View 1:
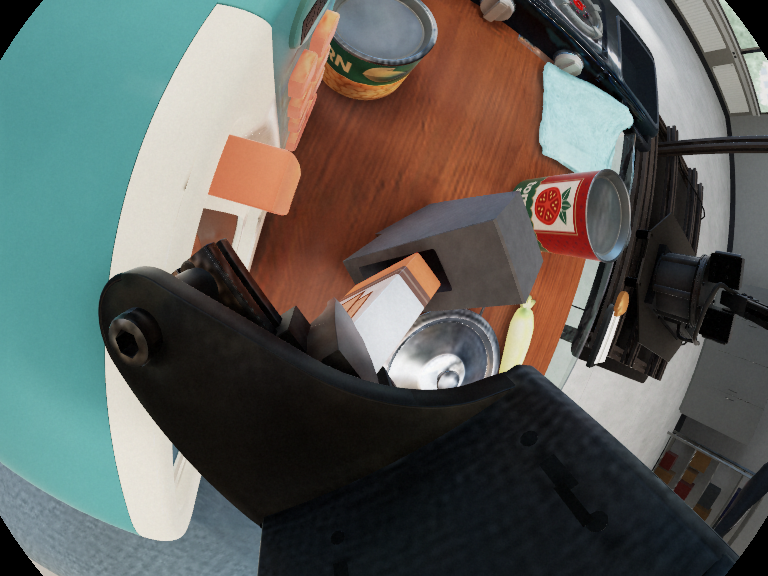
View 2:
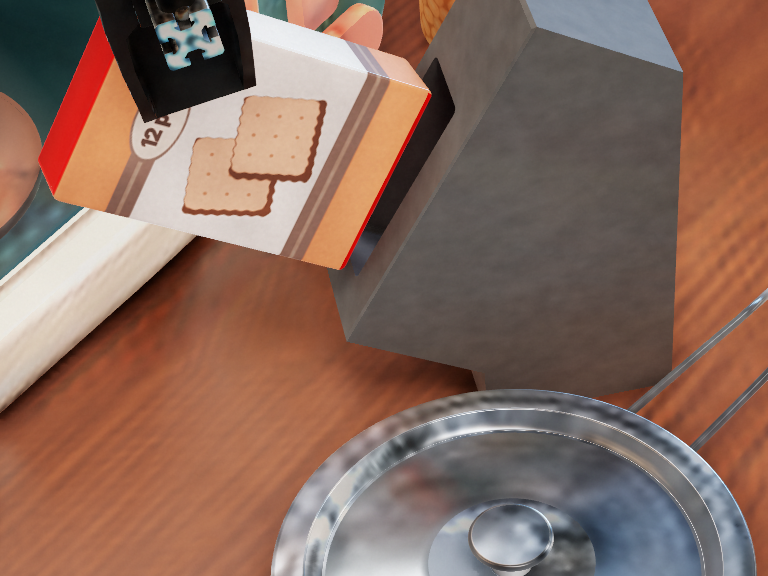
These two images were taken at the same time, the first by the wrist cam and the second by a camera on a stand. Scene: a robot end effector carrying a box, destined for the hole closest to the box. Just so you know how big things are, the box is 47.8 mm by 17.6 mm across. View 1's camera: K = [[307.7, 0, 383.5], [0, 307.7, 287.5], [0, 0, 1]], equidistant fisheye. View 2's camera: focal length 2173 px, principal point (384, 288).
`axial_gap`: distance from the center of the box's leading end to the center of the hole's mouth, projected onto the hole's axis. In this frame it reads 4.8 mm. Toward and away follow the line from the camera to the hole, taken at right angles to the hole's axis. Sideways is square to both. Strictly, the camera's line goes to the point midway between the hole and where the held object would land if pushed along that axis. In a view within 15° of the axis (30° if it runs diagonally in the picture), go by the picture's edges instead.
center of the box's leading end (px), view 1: (395, 283)
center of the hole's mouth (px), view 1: (401, 277)
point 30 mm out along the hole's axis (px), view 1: (361, 313)
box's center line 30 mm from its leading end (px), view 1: (358, 324)
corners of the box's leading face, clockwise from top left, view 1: (356, 284), (418, 250), (442, 283), (376, 309)
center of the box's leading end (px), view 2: (376, 166)
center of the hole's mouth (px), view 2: (395, 168)
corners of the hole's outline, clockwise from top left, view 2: (436, 54), (456, 110), (356, 278), (339, 221)
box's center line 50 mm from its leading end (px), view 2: (181, 112)
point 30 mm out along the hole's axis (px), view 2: (277, 136)
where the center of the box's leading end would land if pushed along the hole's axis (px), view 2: (395, 171)
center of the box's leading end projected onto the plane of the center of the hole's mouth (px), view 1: (400, 278)
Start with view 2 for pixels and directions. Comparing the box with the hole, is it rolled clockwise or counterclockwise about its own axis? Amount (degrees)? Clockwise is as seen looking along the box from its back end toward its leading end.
counterclockwise, 11°
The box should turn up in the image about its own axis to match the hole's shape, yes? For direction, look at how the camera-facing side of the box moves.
no
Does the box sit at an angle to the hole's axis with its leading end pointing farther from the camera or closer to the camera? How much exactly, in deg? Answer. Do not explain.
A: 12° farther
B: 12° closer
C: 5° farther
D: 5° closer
C
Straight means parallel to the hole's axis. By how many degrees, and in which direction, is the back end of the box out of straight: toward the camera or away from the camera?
5°, toward the camera
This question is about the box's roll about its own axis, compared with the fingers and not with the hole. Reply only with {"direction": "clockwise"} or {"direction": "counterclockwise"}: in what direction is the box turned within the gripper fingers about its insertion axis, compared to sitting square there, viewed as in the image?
{"direction": "counterclockwise"}
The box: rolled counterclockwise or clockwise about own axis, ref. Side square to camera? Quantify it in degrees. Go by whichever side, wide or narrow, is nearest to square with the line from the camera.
clockwise, 22°
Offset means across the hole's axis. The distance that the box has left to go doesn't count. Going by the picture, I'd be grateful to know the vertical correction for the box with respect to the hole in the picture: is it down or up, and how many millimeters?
Up, 0.7 mm
